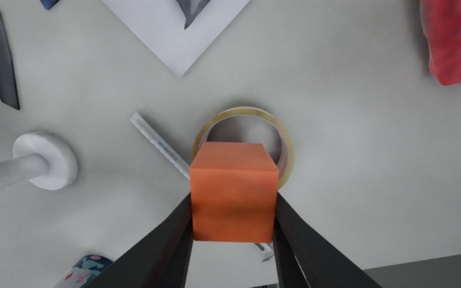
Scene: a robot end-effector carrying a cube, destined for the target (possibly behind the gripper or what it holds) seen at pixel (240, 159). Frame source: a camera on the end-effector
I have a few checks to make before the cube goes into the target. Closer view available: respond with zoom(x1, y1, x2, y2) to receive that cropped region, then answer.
zoom(130, 70, 320, 260)
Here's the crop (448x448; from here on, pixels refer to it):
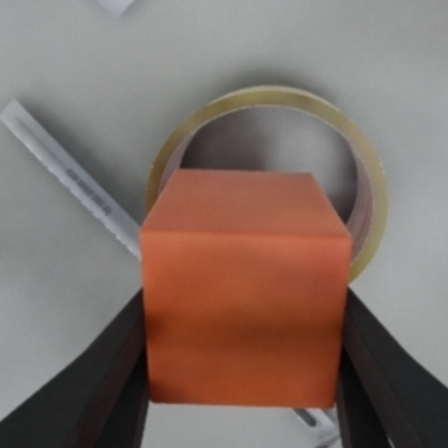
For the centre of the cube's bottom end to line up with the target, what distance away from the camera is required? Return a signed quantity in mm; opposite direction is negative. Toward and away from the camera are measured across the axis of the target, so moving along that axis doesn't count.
-10.2
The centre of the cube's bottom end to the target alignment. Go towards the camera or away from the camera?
Towards
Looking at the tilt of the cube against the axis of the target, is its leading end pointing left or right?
Left
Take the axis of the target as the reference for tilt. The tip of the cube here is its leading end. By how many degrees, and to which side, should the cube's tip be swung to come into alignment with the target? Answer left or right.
6 degrees, right
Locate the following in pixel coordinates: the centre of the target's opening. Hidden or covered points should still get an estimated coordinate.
[261, 209]
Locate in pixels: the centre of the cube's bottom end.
[241, 236]
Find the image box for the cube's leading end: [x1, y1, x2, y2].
[172, 167, 314, 299]
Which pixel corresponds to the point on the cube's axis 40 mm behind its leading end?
[240, 304]
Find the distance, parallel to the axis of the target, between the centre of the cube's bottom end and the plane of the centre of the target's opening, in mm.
3.7 mm
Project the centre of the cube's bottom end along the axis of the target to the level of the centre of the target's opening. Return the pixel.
[242, 232]
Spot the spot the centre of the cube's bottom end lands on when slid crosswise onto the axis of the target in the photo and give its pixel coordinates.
[260, 213]
